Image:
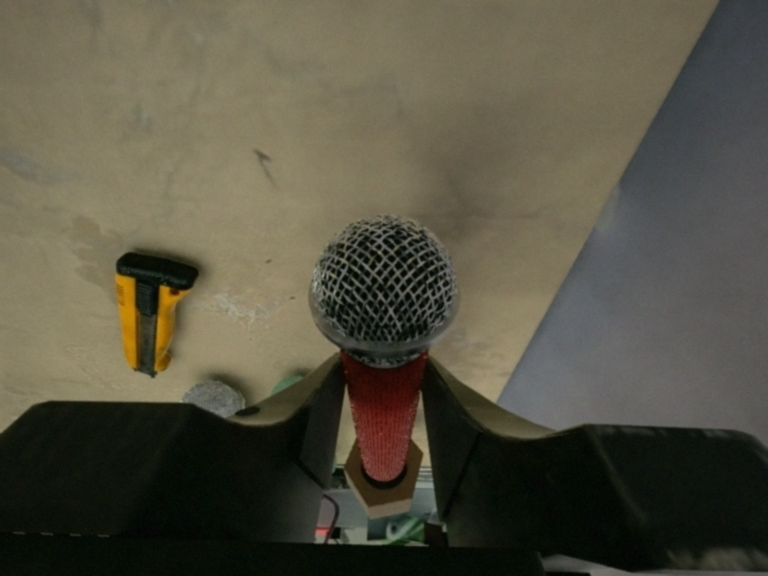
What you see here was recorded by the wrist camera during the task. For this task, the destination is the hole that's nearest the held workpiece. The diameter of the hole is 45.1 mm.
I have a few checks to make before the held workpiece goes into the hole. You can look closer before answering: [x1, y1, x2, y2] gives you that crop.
[280, 370, 480, 570]
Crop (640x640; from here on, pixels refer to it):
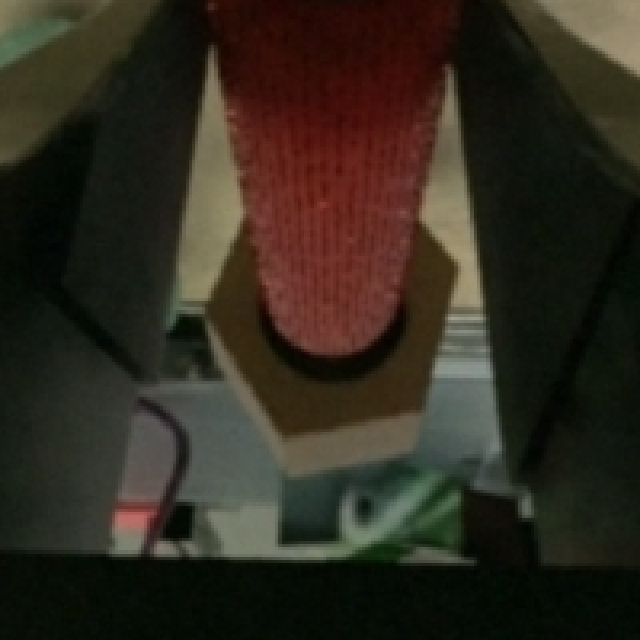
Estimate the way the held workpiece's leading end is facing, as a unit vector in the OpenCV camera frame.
[0.00, 0.70, 0.71]
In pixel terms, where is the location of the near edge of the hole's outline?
x=333, y=382
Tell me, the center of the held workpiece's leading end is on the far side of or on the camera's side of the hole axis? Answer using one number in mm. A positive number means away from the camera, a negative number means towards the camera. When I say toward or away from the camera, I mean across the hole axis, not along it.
-3.0
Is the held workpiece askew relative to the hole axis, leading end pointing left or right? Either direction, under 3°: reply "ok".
ok
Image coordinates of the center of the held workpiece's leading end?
x=332, y=273
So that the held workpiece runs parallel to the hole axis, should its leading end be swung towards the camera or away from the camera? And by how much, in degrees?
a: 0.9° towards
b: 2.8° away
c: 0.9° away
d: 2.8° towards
d
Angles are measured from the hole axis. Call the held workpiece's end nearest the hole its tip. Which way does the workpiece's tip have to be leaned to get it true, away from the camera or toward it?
Toward
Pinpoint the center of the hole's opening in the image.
x=333, y=289
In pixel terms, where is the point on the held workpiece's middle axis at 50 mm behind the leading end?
x=332, y=212
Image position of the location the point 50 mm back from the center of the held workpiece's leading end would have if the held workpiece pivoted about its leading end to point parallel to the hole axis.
x=331, y=201
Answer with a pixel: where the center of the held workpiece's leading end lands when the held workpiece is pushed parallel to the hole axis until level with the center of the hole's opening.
x=332, y=301
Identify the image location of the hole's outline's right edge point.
x=411, y=288
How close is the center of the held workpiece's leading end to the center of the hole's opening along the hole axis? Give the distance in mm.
Unclear from this far: roughly 17 to 49 mm. A closer look would help.
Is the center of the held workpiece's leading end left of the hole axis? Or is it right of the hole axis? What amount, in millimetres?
Left, 0.4 mm
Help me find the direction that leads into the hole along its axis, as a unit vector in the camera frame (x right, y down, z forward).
[0.00, 0.73, 0.68]
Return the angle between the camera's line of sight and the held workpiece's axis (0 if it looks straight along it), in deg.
14.2°
